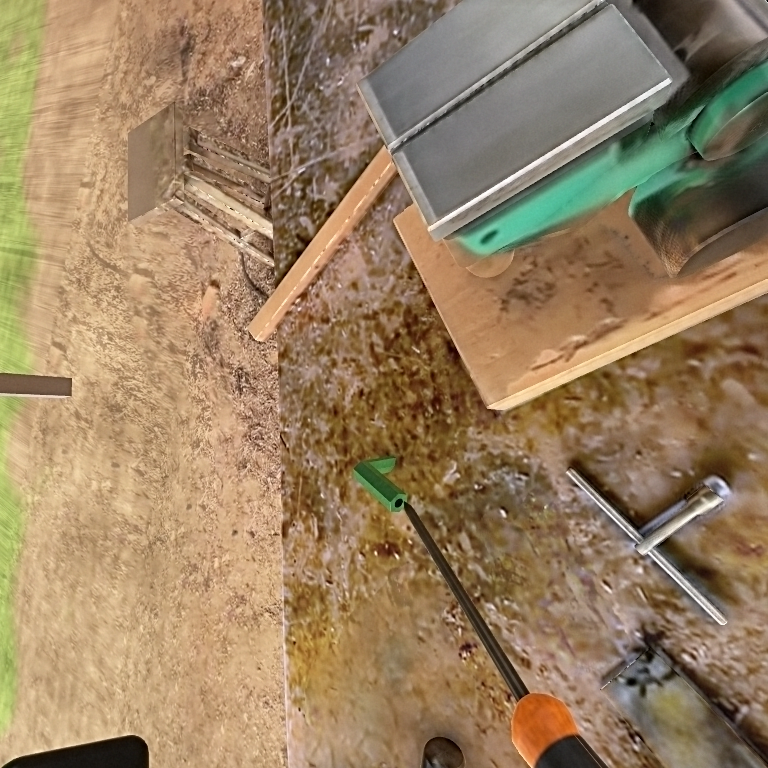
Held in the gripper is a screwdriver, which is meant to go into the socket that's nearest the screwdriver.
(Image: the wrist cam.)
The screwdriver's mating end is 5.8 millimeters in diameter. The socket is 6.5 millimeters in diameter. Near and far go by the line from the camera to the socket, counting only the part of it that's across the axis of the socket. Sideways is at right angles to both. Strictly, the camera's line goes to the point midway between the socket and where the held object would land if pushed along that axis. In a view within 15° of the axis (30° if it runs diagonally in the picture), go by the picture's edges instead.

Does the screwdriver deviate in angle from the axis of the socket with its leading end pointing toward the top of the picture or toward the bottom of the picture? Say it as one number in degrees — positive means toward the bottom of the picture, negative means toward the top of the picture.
-12
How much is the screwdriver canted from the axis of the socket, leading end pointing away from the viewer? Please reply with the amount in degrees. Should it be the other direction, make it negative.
11
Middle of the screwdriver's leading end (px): x=404, y=501
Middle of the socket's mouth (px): x=398, y=503
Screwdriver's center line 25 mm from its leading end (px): x=419, y=527
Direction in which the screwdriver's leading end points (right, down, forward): [-0.31, -0.33, 0.89]
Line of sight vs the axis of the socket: 50°
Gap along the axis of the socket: 3.6 mm
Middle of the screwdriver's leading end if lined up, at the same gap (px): x=402, y=506
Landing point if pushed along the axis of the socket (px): x=400, y=498
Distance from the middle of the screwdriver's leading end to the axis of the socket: 3.0 mm
